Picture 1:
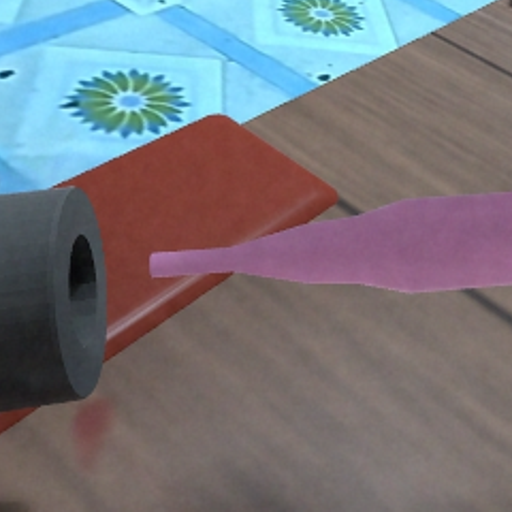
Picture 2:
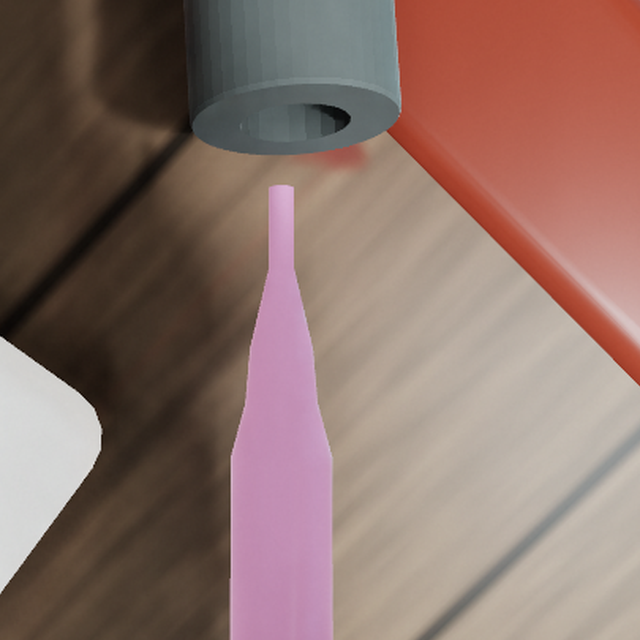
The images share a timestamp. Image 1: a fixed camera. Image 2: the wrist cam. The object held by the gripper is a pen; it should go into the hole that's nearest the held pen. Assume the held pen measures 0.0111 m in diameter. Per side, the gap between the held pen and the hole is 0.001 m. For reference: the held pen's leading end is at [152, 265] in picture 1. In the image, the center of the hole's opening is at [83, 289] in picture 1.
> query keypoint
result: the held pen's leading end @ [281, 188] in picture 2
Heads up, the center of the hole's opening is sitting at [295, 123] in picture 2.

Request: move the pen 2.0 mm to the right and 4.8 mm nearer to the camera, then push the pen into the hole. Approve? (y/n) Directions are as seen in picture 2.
No. That move goes the wrong way. Tilt the pen's rear end 3 deg to the right, pivoting on its leading end. Move the pen 2.0 mm to the right and 4.8 mm further from the camera. Then slide it straight in.
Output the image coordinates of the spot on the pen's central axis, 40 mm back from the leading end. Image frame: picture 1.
[488, 238]
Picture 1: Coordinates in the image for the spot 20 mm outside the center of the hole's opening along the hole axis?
[251, 266]
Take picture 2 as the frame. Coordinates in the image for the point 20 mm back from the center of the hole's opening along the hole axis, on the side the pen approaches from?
[305, 291]
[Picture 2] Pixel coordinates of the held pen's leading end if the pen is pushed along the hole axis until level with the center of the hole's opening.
[276, 110]
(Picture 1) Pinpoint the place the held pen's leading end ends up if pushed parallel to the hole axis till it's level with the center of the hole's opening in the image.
[72, 275]
